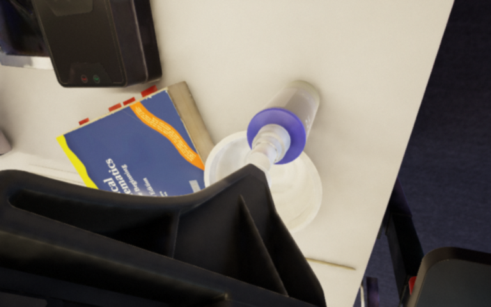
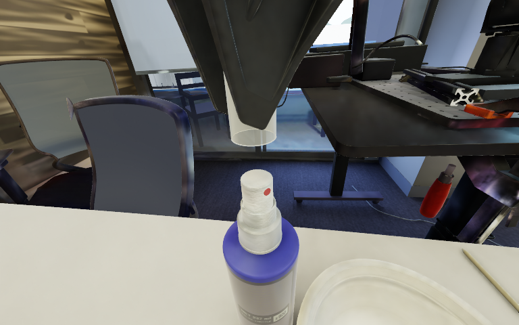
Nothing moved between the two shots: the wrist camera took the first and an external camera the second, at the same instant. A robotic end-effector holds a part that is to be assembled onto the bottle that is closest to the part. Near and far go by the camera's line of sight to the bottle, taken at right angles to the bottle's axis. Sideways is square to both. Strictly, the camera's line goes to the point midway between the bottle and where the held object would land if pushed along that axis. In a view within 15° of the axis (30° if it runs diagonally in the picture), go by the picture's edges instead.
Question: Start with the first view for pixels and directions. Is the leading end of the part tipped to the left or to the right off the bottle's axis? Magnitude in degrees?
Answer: 1 degree left
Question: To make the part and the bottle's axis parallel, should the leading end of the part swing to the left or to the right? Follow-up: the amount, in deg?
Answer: 1 degree right
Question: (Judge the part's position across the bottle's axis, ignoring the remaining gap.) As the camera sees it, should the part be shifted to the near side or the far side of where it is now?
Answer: the far side
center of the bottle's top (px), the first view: x=258, y=164
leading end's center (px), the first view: x=254, y=179
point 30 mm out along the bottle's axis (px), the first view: x=244, y=185
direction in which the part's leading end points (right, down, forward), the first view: [0.31, -0.41, 0.86]
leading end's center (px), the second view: x=253, y=137
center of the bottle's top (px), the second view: x=256, y=177
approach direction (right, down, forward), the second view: [0.05, 0.87, 0.50]
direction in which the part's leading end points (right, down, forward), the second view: [0.04, 0.87, 0.50]
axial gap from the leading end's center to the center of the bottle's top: 21.6 mm
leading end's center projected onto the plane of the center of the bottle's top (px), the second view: x=256, y=173
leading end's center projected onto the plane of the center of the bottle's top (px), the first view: x=263, y=164
